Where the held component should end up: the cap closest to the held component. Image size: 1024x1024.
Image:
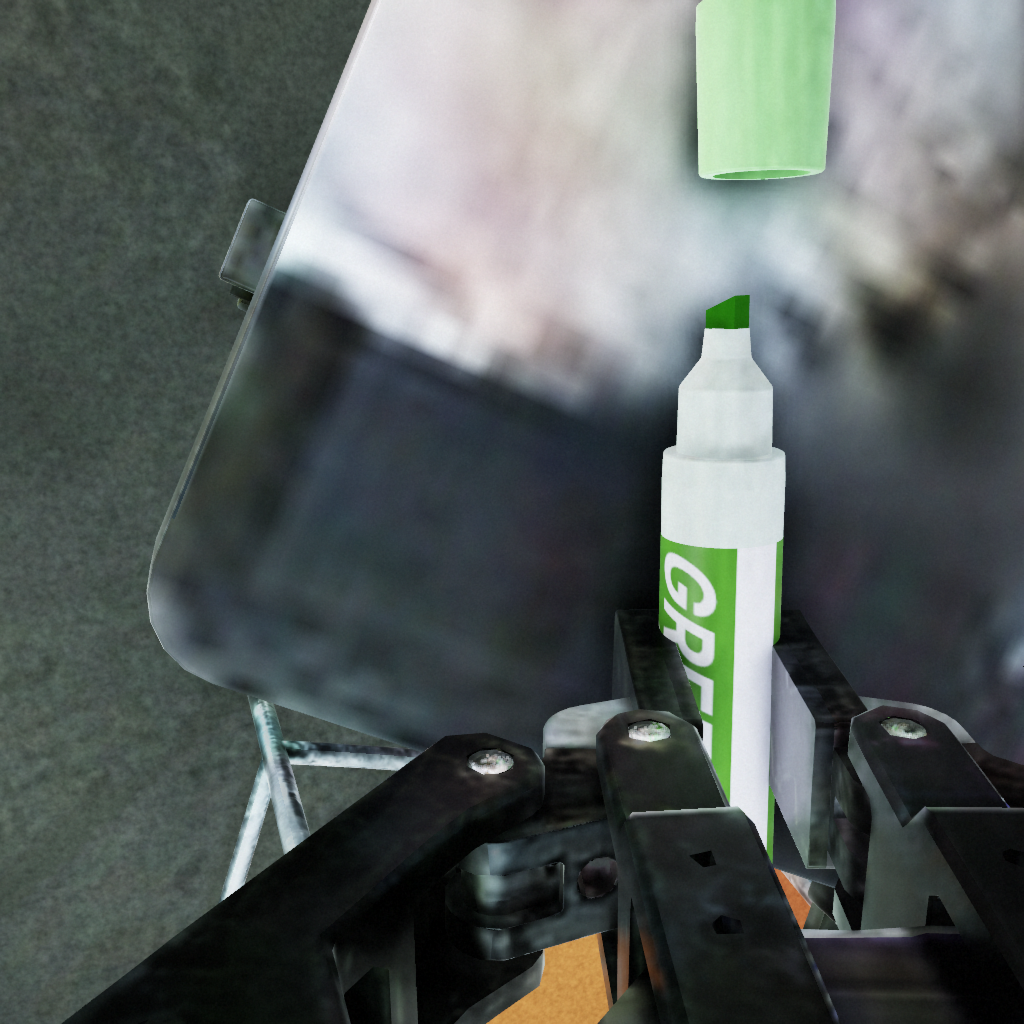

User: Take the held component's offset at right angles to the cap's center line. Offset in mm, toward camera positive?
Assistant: 9 mm
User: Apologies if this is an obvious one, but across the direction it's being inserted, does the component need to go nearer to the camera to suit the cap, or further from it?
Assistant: further
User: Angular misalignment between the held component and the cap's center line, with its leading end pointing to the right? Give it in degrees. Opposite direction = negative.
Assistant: 1
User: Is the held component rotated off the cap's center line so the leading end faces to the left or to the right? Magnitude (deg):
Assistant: 1 deg right
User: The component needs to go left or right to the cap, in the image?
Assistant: Right
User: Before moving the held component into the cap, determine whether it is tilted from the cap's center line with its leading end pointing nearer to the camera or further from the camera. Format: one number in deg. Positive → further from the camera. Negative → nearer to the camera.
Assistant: 0
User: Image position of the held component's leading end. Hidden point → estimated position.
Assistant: (731, 295)
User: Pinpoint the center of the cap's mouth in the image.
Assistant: (761, 174)
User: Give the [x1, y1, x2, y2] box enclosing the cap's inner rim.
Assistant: [712, 169, 810, 179]
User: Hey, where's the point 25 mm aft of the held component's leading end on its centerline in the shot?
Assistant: (726, 476)
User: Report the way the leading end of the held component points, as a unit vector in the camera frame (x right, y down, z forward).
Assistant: [-0.02, -0.98, -0.22]
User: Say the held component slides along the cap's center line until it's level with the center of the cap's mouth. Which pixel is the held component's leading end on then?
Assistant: (733, 170)
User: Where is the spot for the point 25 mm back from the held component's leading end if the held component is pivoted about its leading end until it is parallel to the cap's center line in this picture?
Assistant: (728, 476)
